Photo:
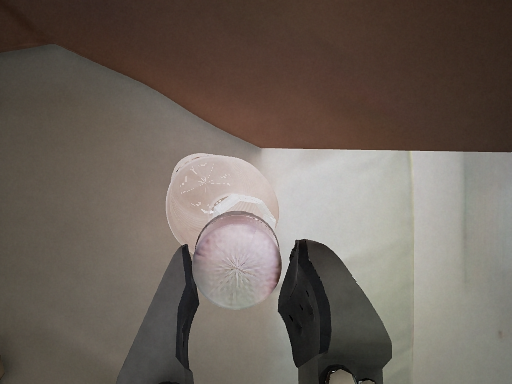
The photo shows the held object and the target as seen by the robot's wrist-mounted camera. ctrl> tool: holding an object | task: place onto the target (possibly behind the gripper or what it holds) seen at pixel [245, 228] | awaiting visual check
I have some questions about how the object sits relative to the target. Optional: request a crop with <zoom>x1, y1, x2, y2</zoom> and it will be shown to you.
<zoom>140, 160, 300, 320</zoom>
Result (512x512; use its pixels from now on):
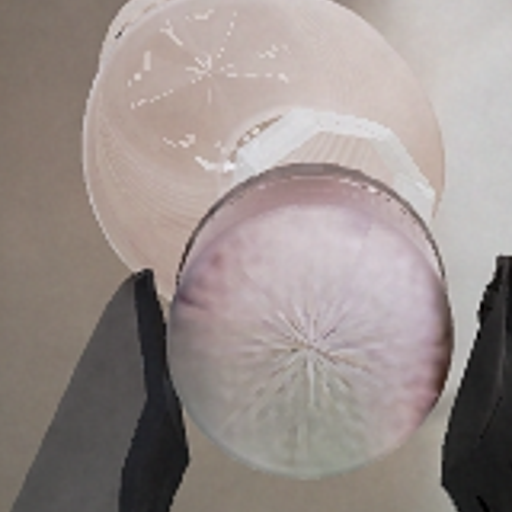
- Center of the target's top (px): [339, 218]
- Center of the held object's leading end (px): [311, 294]
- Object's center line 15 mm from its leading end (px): [315, 330]
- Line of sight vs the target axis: 16 degrees
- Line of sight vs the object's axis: 15 degrees
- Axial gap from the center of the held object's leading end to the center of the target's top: 11.4 mm
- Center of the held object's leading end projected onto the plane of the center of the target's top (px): [295, 273]
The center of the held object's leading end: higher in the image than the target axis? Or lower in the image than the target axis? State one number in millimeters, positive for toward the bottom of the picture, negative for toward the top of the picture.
7.2
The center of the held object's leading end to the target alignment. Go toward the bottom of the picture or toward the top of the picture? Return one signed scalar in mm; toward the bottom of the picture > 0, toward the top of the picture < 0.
-7.2
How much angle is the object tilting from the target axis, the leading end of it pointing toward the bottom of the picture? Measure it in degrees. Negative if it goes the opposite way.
-1
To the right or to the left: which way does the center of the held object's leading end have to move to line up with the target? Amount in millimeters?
Right, 5.9 mm
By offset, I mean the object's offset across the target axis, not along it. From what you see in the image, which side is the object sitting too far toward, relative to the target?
The left
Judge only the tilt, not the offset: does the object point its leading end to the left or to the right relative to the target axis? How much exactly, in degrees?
Right, 9 degrees
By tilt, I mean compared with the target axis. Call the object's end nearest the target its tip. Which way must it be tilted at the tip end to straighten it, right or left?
left
